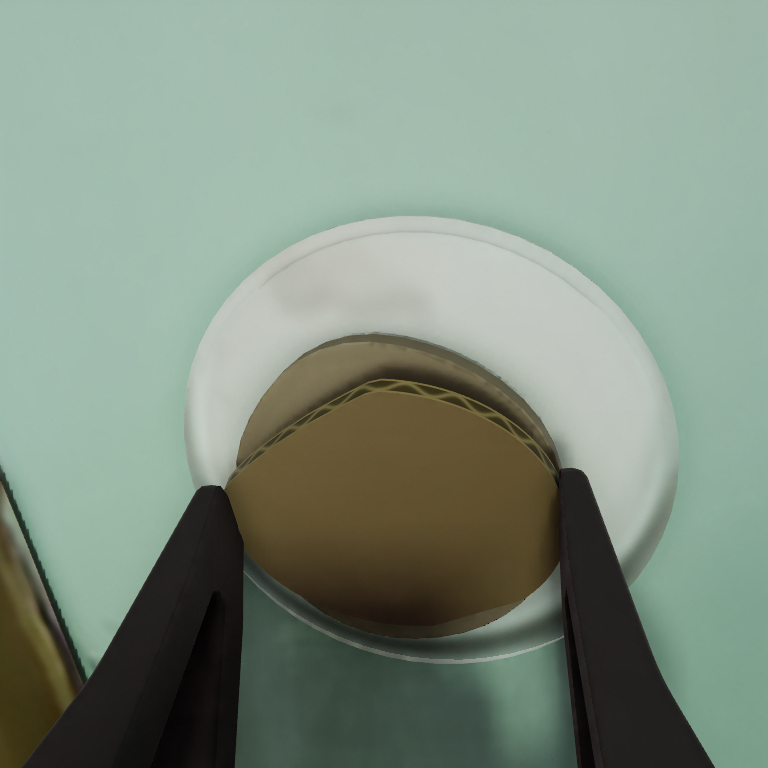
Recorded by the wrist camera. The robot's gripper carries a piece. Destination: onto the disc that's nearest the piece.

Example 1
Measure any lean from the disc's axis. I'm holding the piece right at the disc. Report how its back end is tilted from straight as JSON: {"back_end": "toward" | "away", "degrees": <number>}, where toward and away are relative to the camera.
{"back_end": "away", "degrees": 19}
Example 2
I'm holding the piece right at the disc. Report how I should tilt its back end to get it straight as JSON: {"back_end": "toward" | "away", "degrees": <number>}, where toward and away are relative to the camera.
{"back_end": "toward", "degrees": 19}
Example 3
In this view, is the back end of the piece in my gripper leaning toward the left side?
No
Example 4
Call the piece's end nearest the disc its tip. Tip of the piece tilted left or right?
Left
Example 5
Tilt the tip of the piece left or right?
Right
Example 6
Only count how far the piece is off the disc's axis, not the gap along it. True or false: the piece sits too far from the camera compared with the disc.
False
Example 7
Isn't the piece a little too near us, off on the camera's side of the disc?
Yes
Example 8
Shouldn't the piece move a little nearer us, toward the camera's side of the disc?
No
